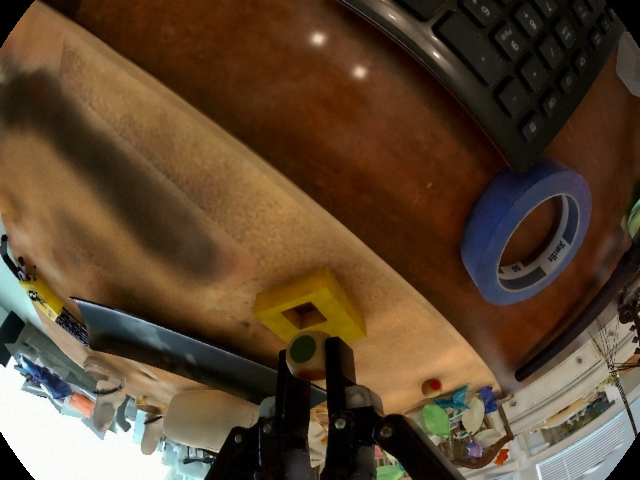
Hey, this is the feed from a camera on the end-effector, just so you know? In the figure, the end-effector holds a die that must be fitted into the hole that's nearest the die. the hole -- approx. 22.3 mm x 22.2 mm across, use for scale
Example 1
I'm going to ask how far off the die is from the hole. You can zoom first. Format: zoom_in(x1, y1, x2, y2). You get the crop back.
zoom_in(230, 270, 390, 430)
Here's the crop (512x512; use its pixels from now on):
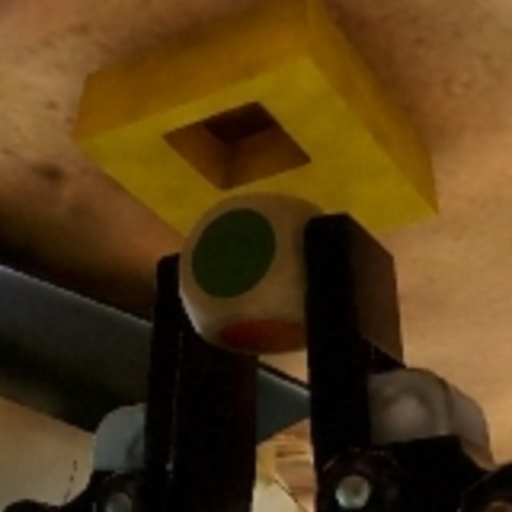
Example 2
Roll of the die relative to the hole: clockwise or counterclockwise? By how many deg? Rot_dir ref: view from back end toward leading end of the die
1° clockwise
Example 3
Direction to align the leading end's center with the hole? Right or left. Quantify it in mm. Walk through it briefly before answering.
Leading end at (266, 219), hole at (237, 149)
Gap along the axis ≈ 22.9 mm
Pushed straight in, it lands at (267, 116)
Its miss has a component of 28.8 px right
Scale that way ≈ 5.26 px/mm
Offset = 28.8 / 5.26 = 5.5 mm
Final answer: 5.5 mm left
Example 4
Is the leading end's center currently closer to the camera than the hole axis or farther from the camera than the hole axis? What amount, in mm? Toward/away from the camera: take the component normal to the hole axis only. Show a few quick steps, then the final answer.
Leading end at (266, 219), hole at (237, 149)
Gap along the axis ≈ 22.9 mm
Pushed straight in, it lands at (267, 116)
Its miss has a component of 34.0 px closer to the camera
Scale that way ≈ 3.22 px/mm
Offset = 34.0 / 3.22 = 10.6 mm
Final answer: 10.6 mm closer
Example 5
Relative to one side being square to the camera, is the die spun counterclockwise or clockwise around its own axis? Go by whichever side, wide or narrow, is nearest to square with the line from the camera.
counterclockwise
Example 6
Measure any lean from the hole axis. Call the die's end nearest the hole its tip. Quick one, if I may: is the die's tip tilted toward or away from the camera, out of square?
Toward
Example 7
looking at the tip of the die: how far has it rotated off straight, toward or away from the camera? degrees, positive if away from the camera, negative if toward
-4°
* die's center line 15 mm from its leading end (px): (265, 301)
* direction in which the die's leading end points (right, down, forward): [-0.01, -0.64, 0.76]
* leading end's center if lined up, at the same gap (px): (233, 250)
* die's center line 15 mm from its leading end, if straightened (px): (265, 298)
